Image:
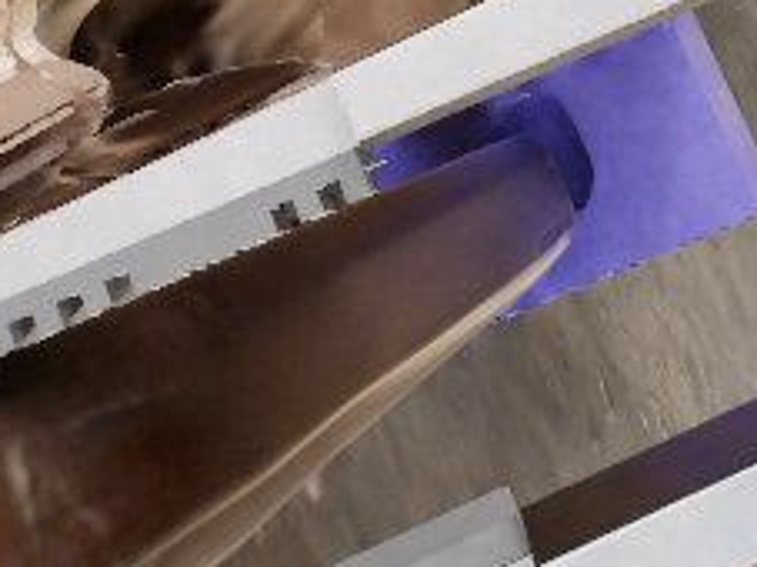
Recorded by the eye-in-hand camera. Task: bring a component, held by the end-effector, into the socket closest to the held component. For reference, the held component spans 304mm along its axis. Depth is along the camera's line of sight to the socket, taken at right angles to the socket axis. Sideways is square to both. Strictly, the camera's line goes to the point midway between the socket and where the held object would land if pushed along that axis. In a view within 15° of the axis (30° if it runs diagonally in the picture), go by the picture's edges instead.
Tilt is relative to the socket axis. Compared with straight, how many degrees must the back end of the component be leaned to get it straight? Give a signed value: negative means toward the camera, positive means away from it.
+5°
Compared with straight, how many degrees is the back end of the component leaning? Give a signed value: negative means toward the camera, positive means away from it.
-5°
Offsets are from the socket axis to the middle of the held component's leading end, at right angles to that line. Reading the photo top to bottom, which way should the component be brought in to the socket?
Toward the top
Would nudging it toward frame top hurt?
No
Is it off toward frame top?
No
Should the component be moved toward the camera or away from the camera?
toward the camera
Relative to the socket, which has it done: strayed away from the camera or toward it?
away
